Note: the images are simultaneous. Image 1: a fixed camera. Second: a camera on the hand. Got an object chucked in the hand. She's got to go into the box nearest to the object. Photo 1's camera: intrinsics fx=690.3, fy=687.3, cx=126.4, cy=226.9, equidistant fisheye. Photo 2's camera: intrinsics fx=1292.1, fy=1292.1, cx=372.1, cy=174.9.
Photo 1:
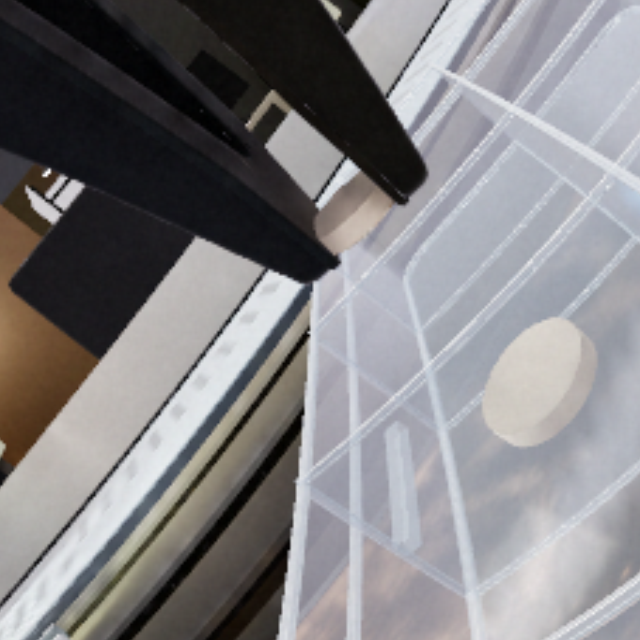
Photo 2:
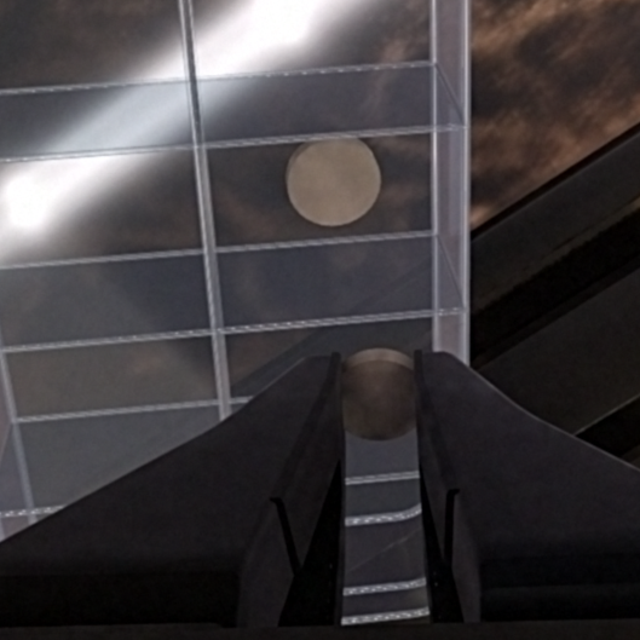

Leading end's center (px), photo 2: x=378, y=383
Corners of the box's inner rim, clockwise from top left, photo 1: x=460, y=83, x=509, y=110, x=313, y=330, x=317, y=252

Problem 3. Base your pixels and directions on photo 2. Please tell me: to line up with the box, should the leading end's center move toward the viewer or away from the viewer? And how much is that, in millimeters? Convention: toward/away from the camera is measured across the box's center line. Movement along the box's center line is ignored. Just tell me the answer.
3.0 mm away
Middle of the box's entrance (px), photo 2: x=345, y=403
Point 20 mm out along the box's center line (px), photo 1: x=262, y=85
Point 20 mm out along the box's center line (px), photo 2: x=361, y=511

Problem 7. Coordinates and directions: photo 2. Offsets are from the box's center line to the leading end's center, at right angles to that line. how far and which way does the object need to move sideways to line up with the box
4.6 mm left

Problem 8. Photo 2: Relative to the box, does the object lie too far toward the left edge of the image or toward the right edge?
It lies too far toward the right edge.
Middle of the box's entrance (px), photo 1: x=398, y=194
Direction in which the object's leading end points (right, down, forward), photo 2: [-0.01, -0.44, 0.90]

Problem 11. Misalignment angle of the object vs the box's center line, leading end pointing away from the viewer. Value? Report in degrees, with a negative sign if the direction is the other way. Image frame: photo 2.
1.5
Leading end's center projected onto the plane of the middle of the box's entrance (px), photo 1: x=376, y=230
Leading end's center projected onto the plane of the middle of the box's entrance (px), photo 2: x=377, y=377
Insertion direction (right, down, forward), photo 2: [-0.11, -0.45, 0.89]
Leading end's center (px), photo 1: x=369, y=224
